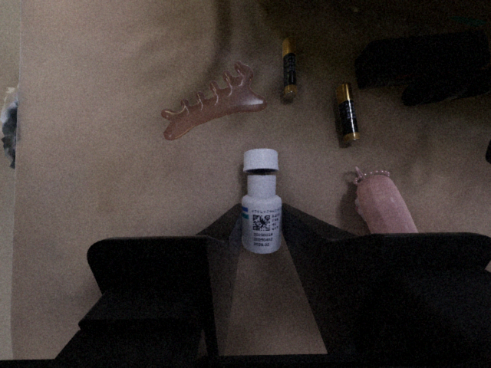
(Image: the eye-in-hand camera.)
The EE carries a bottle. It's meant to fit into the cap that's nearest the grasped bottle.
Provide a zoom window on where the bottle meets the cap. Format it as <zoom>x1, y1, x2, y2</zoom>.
<zoom>210, 140, 330, 260</zoom>
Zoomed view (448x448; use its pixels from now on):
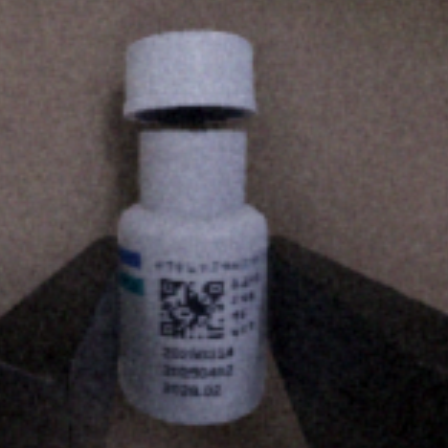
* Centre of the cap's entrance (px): (189, 115)
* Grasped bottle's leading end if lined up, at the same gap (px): (189, 134)
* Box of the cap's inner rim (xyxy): [133, 106, 246, 122]
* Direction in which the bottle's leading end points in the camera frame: [-0.01, -1.00, -0.08]
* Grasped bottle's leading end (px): (192, 131)
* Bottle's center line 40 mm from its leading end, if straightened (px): (196, 357)
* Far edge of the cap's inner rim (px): (189, 122)

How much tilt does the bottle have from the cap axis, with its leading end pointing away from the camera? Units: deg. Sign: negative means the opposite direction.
-8

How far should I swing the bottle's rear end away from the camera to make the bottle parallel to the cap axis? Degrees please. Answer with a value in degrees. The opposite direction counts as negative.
-8

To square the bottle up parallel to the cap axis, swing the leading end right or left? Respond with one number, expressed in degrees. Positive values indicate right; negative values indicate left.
-1

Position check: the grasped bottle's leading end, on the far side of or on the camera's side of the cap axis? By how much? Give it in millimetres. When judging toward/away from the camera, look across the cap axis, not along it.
Unclear from this view: somewhere between 14 mm to the camera's side and 2 mm to the far side. A closer look or another angle would help.
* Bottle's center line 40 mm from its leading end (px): (191, 347)
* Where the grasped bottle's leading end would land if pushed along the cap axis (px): (191, 111)
